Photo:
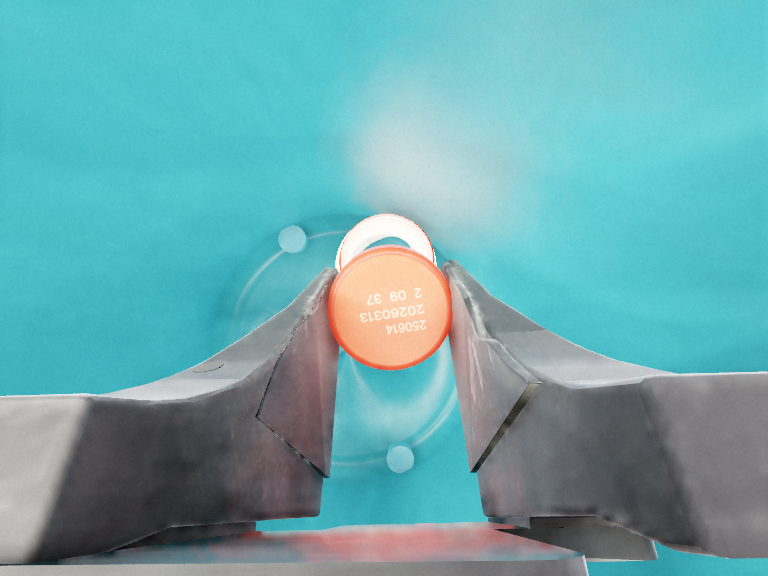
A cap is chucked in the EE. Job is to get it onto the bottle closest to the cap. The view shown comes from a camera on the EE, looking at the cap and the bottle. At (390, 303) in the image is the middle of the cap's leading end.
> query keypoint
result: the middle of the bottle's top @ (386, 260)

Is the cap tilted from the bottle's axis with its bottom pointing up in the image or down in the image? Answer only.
up
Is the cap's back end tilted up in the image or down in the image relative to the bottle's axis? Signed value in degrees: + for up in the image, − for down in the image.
-9
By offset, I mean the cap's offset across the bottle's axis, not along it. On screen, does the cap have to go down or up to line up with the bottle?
Up
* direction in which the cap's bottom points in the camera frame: [0.00, -0.16, 0.99]
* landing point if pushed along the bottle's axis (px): (389, 301)
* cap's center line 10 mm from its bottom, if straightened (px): (390, 305)
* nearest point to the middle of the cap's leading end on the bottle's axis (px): (387, 255)
